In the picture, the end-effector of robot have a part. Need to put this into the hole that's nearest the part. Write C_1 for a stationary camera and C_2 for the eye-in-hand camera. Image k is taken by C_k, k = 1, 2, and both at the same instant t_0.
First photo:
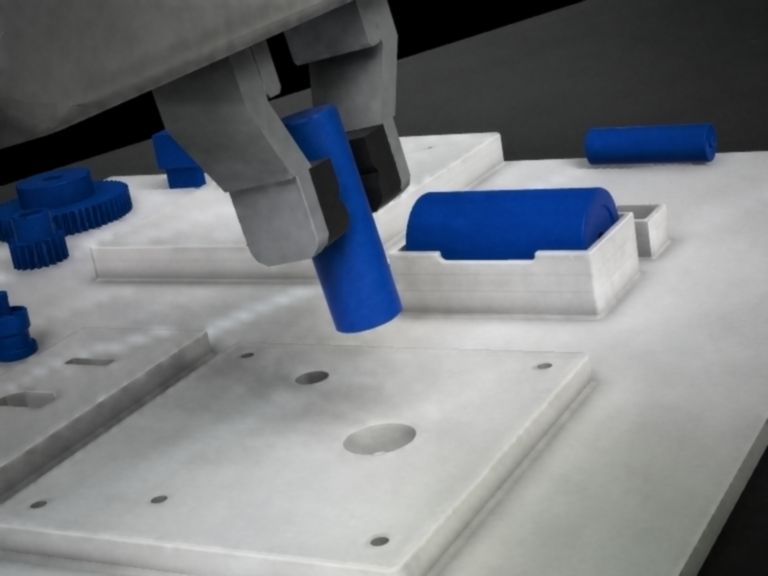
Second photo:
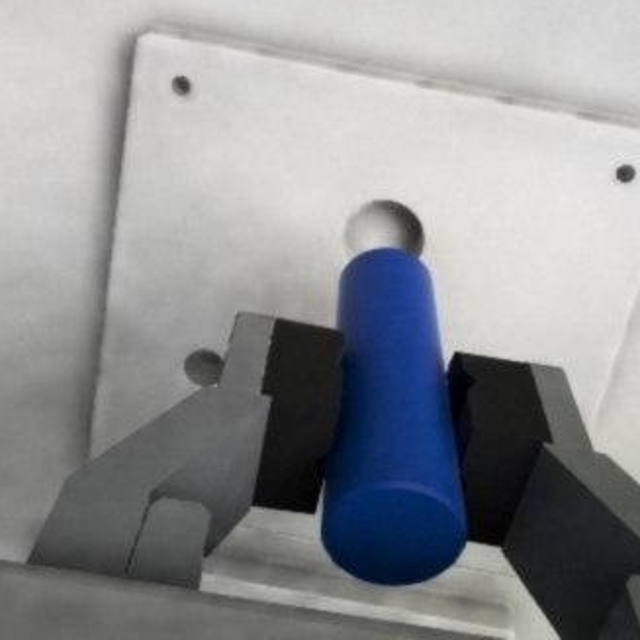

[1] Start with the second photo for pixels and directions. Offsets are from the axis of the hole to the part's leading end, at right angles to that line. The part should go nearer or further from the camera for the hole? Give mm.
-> Further, 3 mm.
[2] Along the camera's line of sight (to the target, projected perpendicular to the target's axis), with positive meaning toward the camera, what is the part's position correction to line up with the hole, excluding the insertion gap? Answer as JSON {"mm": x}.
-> {"mm": -3}
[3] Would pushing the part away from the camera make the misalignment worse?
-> No
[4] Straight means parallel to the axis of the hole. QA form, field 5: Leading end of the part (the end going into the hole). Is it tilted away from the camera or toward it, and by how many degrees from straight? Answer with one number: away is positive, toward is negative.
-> -9°
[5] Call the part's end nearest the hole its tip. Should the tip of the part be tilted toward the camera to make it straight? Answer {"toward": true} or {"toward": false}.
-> {"toward": false}
